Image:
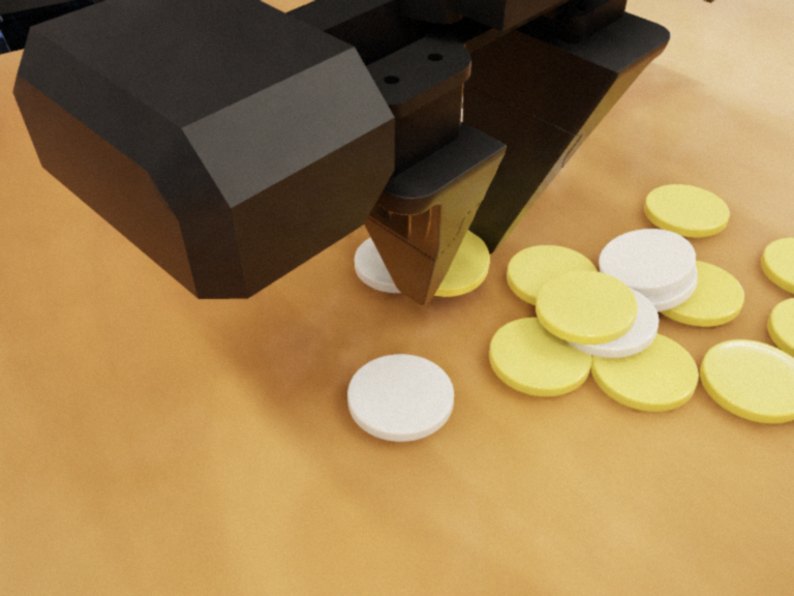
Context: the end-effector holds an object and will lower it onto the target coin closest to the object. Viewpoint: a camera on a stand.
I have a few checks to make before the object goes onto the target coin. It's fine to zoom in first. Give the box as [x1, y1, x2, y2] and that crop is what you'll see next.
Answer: [270, 110, 590, 430]
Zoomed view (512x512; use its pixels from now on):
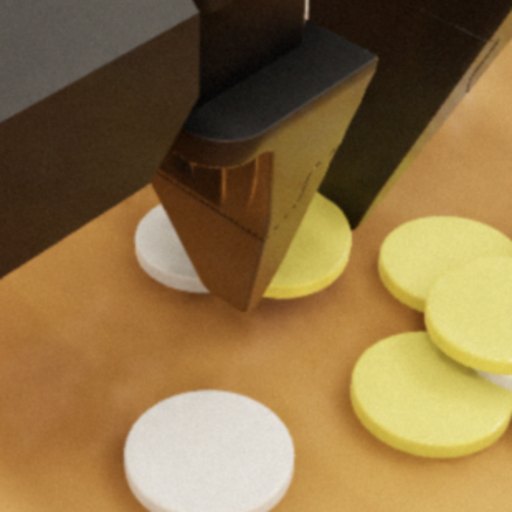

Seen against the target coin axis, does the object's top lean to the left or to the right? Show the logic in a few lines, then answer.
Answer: Lower end at [275, 243]
10 mm back along its center line: [280, 206]
If it were straight, that would be at [276, 200]
The difference has a component of 3.9 px to the right
At about 5.4 px/mm, that's 3.9 / 5.4 = 0.7 mm
Its top leans asin(0.7 / 10) = 4° that way, so its lower end points to the left
=> Right

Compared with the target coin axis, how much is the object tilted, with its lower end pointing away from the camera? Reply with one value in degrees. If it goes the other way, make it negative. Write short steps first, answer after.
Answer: Lower end at [275, 243]
10 mm back along its center line: [280, 206]
If it were straight, that would be at [276, 200]
The difference has a component of 4.6 px nearer to the camera
At about 3.22 px/mm, that's 4.6 / 3.22 = 1.4 mm
Its top leans asin(1.4 / 10) = 8° that way, so its lower end points further from the camera
=> +8

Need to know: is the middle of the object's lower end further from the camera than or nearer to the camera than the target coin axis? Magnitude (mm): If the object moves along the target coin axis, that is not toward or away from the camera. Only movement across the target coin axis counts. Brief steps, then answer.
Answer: Lower end at [275, 243], target coin at [205, 234]
Gap along the axis ≈ 7.4 mm
Pushed straight on, it lands at [273, 273]
Its miss has a component of 37.2 px nearer to the camera
Scale that way ≈ 3.15 px/mm
Offset = 37.2 / 3.15 = 11.8 mm
=> 11.8 mm nearer

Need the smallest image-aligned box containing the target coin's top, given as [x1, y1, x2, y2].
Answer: [135, 193, 275, 279]

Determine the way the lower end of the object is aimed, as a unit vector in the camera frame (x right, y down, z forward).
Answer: [-0.06, 0.65, 0.76]

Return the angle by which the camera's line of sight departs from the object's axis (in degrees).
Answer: 44

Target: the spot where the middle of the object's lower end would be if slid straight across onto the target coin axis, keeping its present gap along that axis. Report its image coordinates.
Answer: [205, 205]
